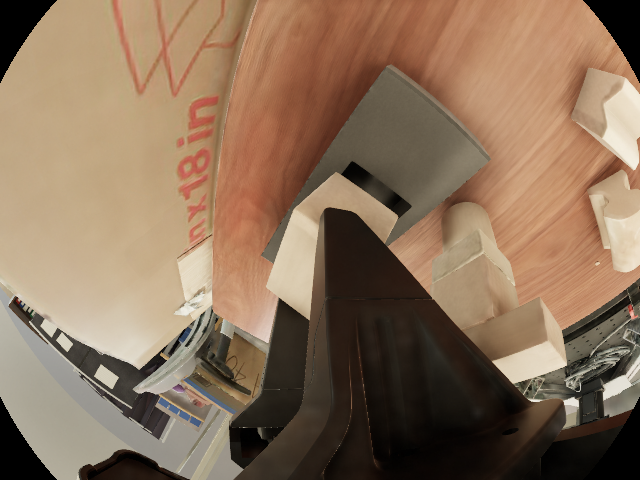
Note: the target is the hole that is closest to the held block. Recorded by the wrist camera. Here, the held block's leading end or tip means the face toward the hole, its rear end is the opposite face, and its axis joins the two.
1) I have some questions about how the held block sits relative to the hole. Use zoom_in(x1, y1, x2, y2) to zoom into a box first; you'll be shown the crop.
zoom_in(210, 100, 450, 340)
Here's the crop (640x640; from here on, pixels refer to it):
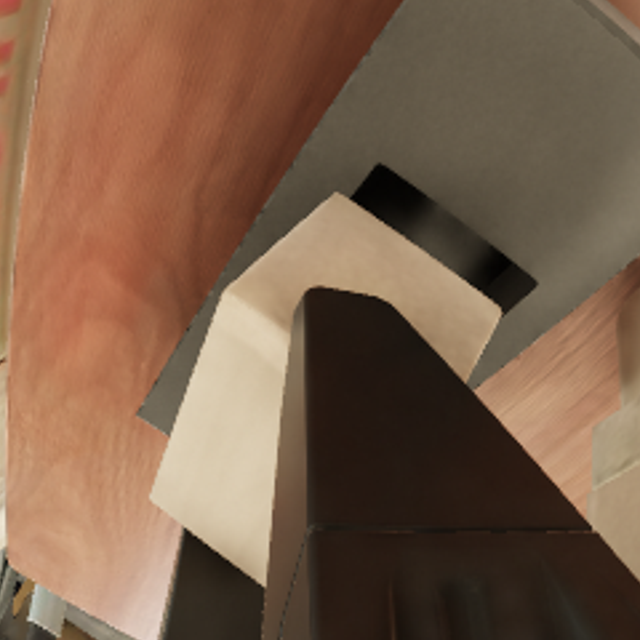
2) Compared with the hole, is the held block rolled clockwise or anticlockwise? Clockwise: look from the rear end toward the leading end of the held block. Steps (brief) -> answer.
Across its leading end, its midline runs from (273, 316) to (409, 416)
Matched to the hole, that would run from (277, 310) to (403, 421)
So it's rolled about 8° anticlockwise
Answer: Anticlockwise
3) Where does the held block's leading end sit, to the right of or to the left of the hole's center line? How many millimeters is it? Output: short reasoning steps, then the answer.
Leading end at (341, 366), hole at (355, 336)
Gap along the axis ≈ 8.4 mm
Pushed straight in, it lands at (353, 336)
Its miss has a component of 1.5 px to the left
Scale that way ≈ 5.46 px/mm
Offset = 1.5 / 5.46 = 0.3 mm
Answer: 0.3 mm left
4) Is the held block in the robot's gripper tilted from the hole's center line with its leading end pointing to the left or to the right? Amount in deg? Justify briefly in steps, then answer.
Leading end at (341, 366)
20 mm back along its center line: (282, 441)
If it were straight, that would be at (306, 451)
The difference has a component of 25.6 px to the left
At about 6.48 px/mm, that's 25.6 / 6.48 = 4.0 mm
Its rear end leans asin(4.0 / 20) = 12° that way, so its leading end points to the right
Answer: 12° right
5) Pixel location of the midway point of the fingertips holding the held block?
(265, 435)
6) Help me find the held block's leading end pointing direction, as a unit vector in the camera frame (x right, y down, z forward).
[0.50, -0.59, 0.63]
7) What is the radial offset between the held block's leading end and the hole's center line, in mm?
0.3
